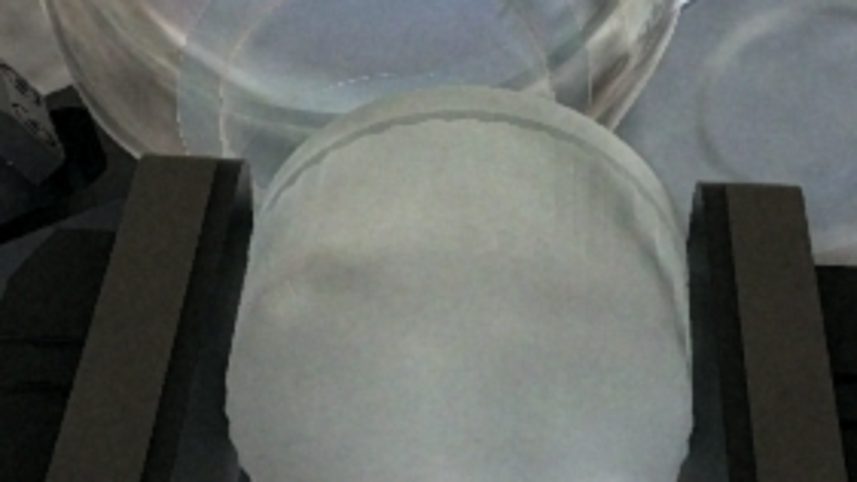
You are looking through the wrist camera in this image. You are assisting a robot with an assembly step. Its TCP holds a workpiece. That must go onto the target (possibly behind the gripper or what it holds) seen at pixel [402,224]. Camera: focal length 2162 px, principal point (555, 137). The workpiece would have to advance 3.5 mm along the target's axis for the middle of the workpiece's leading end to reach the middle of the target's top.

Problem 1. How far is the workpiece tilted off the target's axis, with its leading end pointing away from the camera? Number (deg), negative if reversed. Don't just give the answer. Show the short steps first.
If it were straight, the workpiece would be seen about 37° from end-on
It's seen about 37° from end-on
Its rear end leans 37 - 37 = 0°
Answer: 0
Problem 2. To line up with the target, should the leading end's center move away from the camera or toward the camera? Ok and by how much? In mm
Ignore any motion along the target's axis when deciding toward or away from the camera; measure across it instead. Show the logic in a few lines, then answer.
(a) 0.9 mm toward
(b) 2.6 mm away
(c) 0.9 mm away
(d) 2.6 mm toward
Leading end at (468, 273), target at (402, 224)
Gap along the axis ≈ 3.5 mm
Pushed straight on, it lands at (463, 244)
Its miss has a component of 29.7 px away from the camera
Scale that way ≈ 11.54 px/mm
Offset = 29.7 / 11.54 = 2.6 mm
Answer: d
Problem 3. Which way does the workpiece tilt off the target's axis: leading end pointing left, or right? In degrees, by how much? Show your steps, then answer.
Leading end at (468, 273)
10 mm back along its center line: (460, 364)
If it were straight, that would be at (484, 364)
The difference has a component of 23.7 px left
At about 15.28 px/mm, that's 23.7 / 15.28 = 1.6 mm
Its rear end leans asin(1.6 / 10) = 9° that way, so its leading end points right
Answer: 9° right
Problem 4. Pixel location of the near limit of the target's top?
(377, 71)
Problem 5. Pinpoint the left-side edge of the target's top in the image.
(222, 252)
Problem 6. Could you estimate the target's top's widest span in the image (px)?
360
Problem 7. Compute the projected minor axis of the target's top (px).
290
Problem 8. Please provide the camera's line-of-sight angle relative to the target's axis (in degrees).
35
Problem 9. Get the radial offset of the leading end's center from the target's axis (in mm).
4.8
